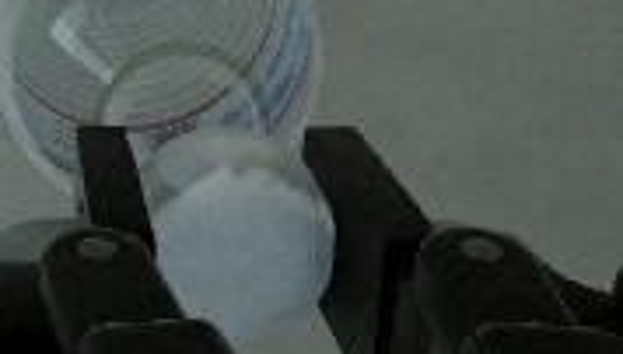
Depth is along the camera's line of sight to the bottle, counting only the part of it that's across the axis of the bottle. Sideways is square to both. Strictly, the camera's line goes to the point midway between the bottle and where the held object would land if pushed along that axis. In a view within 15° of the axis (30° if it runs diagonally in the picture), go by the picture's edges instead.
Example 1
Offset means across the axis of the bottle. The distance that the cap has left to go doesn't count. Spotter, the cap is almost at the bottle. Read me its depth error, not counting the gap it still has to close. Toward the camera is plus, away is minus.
-6.7 mm
